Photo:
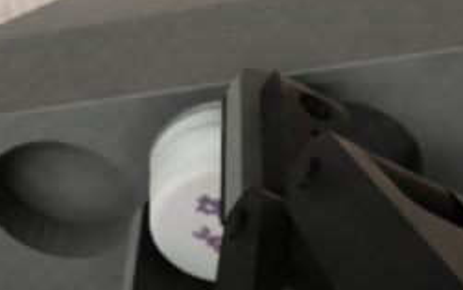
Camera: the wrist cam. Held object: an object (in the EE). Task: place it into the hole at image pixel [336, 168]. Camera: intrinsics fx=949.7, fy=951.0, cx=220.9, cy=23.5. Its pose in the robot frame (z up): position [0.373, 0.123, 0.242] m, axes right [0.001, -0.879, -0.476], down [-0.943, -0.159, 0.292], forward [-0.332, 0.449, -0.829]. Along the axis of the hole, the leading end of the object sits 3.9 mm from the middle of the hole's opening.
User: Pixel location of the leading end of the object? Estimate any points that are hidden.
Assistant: [228, 162]
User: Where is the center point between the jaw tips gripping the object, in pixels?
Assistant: [231, 183]
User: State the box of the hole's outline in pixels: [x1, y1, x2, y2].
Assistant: [251, 101, 422, 229]
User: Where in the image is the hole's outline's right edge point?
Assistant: [422, 175]
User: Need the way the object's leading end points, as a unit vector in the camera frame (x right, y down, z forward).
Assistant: [0.01, -0.55, 0.84]
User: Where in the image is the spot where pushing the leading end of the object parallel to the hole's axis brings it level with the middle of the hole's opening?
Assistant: [230, 149]
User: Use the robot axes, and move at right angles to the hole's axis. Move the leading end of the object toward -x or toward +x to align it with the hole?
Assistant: -x
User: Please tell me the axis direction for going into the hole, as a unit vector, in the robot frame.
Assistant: [0.24, 0.37, -0.90]
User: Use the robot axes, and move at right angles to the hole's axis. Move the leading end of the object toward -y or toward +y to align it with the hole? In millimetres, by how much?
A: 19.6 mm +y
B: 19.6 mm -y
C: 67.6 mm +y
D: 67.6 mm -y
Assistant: B
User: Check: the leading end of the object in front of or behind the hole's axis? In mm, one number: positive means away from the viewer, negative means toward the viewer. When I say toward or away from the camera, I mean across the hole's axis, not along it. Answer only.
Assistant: -3.0
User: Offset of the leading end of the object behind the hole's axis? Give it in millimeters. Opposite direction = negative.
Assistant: -3.0
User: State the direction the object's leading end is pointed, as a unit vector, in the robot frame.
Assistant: [0.24, 0.46, -0.86]
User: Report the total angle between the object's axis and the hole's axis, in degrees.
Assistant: 5°
